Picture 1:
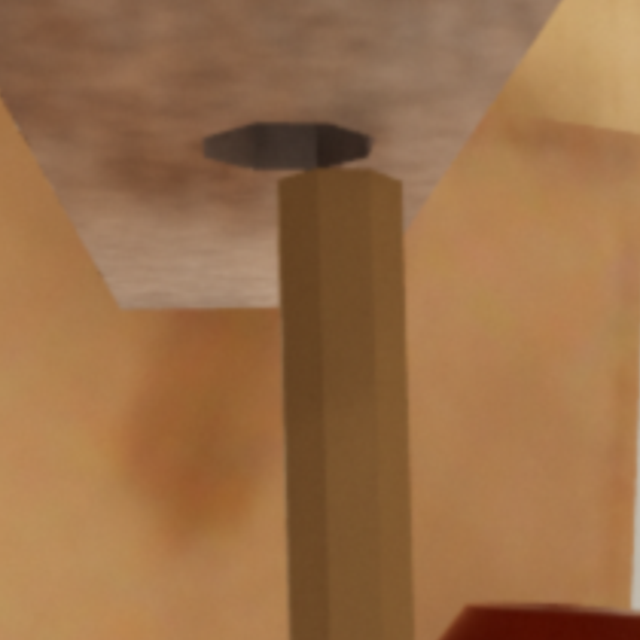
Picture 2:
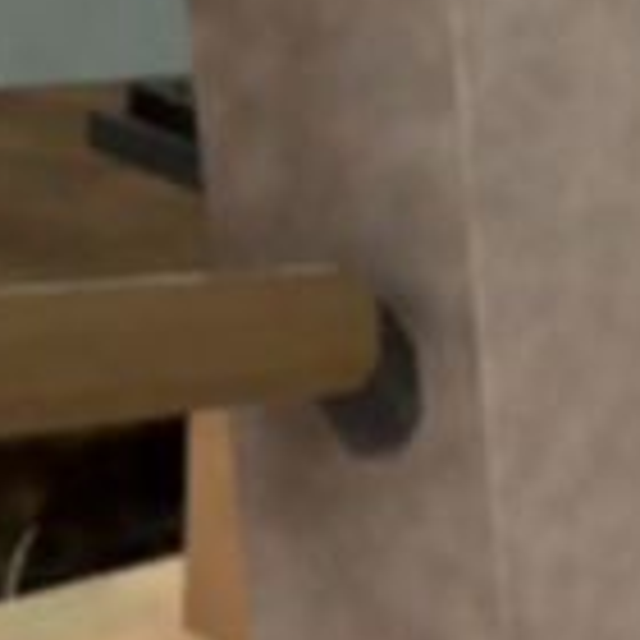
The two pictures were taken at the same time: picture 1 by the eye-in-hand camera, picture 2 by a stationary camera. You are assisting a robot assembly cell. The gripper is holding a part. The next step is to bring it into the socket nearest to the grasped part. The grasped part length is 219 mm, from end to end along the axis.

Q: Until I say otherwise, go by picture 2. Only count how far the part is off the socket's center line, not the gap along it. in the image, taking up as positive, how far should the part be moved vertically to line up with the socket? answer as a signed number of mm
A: -3.7 mm
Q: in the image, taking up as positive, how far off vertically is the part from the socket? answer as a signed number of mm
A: +3.7 mm
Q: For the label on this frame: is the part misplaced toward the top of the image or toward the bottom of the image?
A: Top
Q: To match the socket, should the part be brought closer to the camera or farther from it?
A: Farther
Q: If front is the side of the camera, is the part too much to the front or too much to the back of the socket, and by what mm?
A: Too much to the front, 3.8 mm.
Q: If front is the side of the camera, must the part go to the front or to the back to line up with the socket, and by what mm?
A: To the back, 3.8 mm.
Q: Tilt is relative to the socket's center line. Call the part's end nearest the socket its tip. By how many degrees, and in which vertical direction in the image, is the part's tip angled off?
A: 4° down
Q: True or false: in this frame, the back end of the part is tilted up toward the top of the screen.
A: True
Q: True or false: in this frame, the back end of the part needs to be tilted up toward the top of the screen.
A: False
